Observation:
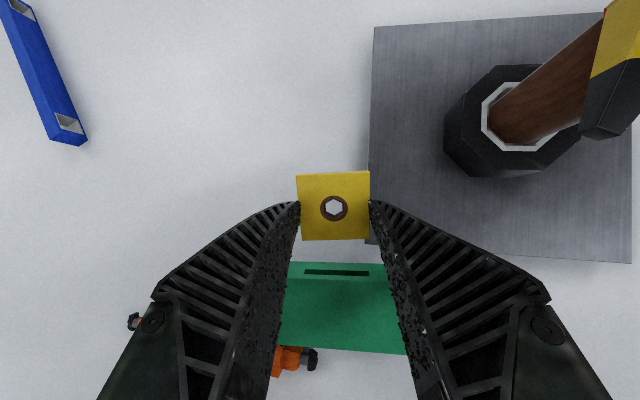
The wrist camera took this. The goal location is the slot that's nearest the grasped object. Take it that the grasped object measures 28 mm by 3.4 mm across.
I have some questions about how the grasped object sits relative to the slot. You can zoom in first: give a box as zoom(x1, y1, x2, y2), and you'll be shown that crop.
zoom(260, 110, 440, 290)
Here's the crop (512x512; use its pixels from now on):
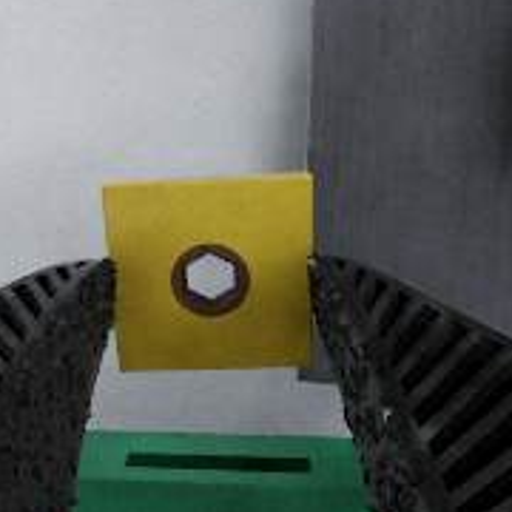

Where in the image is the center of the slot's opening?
(217, 462)

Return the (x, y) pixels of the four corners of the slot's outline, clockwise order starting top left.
(129, 452), (310, 458), (312, 473), (123, 466)

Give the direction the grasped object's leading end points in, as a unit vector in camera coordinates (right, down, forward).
[0.06, 0.94, 0.33]

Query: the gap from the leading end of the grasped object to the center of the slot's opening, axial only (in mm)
17 mm

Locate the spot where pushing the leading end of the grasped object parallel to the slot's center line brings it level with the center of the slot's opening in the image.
(218, 463)

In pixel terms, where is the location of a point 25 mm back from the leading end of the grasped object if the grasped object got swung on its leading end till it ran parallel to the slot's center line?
(207, 198)

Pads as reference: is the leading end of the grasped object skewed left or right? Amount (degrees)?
0°

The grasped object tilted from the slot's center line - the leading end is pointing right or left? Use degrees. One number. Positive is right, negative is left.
0

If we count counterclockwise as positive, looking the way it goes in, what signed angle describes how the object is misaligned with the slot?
5°

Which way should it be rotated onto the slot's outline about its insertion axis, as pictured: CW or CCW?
CW

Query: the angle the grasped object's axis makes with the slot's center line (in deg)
3°
